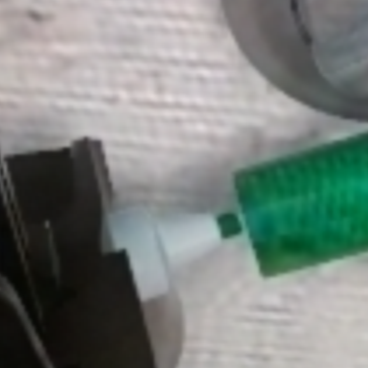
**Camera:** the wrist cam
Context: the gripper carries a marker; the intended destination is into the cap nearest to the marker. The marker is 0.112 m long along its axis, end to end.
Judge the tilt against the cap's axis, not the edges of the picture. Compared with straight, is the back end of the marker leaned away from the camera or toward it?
Toward the camera
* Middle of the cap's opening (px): (246, 224)
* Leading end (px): (238, 222)
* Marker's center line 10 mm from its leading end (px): (177, 241)
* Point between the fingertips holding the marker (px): (32, 254)
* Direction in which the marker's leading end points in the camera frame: [0.96, -0.27, 0.10]
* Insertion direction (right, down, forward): [0.95, -0.29, -0.09]
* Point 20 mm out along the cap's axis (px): (123, 258)
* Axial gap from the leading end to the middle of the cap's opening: 1 mm
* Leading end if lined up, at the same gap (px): (240, 226)
